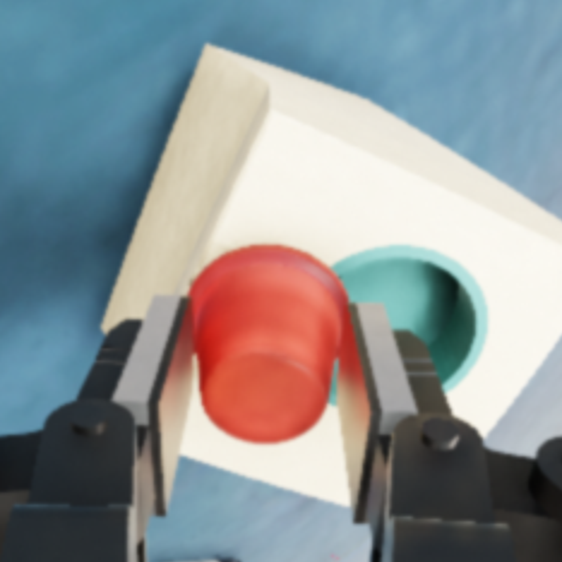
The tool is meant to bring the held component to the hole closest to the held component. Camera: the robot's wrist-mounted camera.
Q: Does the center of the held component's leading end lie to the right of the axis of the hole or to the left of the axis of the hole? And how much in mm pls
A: 24 mm left
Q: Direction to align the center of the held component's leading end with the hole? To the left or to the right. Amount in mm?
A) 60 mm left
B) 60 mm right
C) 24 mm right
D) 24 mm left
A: C
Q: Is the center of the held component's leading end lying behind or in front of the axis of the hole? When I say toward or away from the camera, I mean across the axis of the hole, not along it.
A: In front
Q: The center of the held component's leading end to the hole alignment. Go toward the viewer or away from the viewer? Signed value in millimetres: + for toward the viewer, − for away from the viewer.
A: -10
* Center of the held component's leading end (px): [267, 317]
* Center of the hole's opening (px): [390, 337]
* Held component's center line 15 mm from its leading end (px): [265, 362]
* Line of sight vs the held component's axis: 33 degrees
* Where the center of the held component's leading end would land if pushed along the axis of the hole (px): [267, 313]
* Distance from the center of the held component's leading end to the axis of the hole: 27 mm
